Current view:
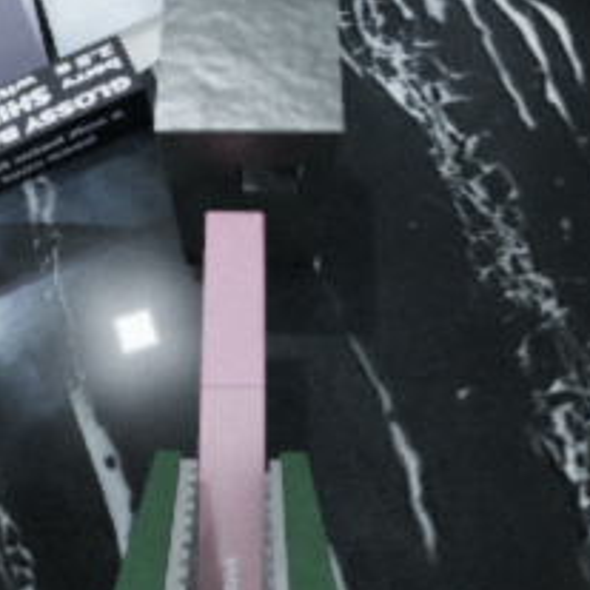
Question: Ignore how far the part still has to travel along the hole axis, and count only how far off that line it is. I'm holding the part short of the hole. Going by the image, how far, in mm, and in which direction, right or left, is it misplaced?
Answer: 8.3 mm, left
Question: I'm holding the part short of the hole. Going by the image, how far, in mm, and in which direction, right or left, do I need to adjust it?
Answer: 8.3 mm, right
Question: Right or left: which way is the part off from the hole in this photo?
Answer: It's off to the left.
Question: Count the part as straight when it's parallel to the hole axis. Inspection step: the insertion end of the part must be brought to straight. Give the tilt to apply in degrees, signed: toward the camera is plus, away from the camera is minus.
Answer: 10.5°
